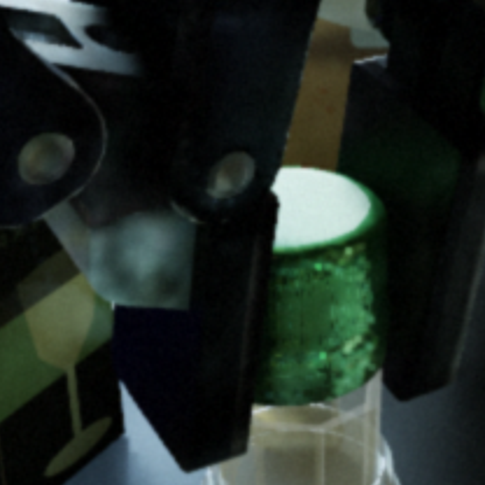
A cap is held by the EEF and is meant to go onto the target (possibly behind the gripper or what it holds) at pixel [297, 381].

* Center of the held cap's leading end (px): (284, 349)
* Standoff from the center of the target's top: 2.1 mm
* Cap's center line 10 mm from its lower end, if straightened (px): (282, 280)
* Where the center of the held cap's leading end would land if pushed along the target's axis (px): (284, 363)
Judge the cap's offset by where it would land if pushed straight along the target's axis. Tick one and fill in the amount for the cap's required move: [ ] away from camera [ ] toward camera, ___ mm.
Toward camera, 3.8 mm
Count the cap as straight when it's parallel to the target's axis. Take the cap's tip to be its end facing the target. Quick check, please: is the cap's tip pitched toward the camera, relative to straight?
Yes
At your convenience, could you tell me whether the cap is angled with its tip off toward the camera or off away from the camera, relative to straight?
Toward
